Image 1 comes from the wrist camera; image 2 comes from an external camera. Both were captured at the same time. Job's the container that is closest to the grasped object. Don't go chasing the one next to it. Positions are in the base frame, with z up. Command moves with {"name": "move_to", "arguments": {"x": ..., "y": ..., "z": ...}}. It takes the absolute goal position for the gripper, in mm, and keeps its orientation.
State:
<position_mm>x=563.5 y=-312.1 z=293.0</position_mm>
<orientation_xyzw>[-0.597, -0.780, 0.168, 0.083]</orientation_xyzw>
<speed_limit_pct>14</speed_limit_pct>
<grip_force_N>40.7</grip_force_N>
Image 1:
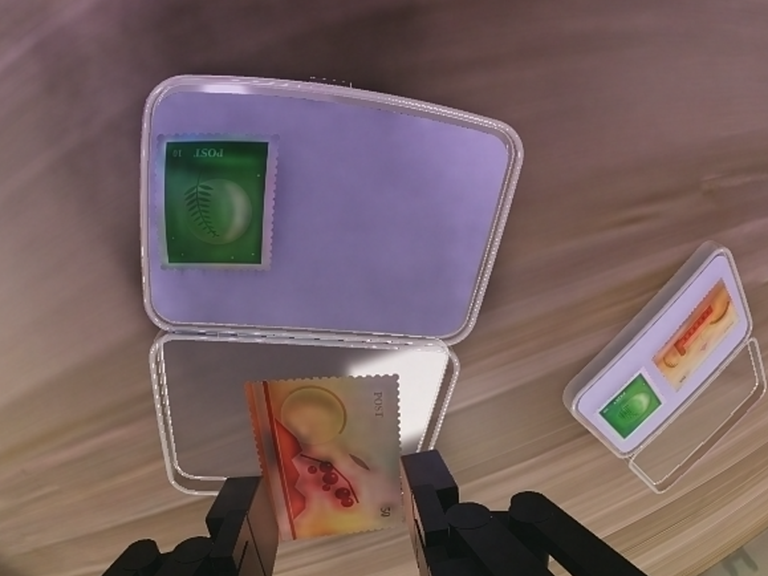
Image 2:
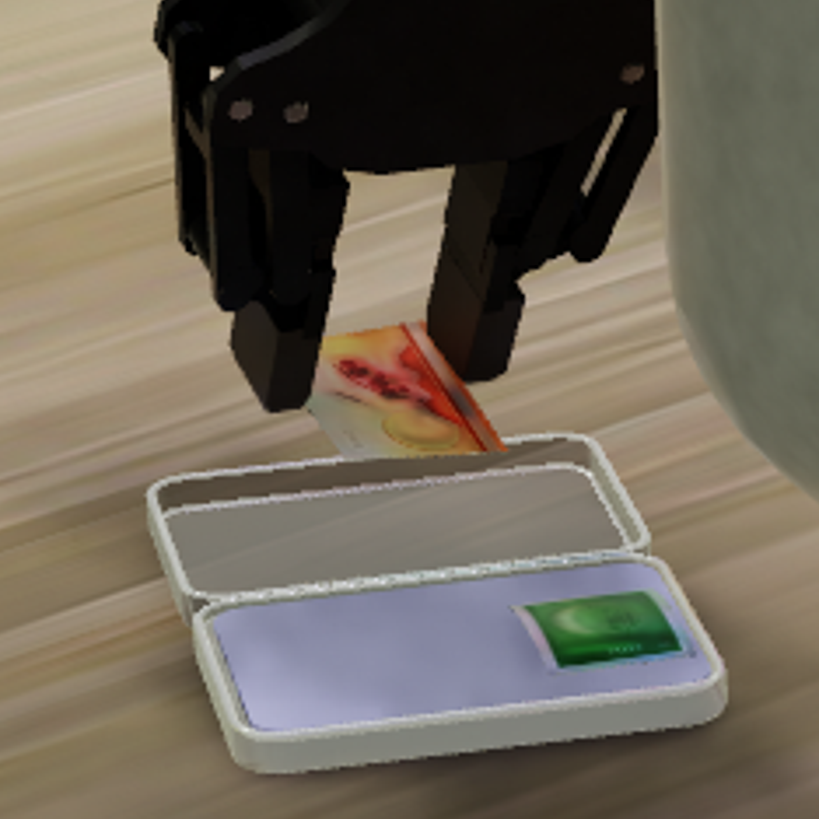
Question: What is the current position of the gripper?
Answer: x=563.5 y=-312.1 z=293.0

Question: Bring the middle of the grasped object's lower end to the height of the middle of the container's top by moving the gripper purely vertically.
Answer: {"name": "move_to", "arguments": {"x": 563.5, "y": -312.1, "z": 264.7}}
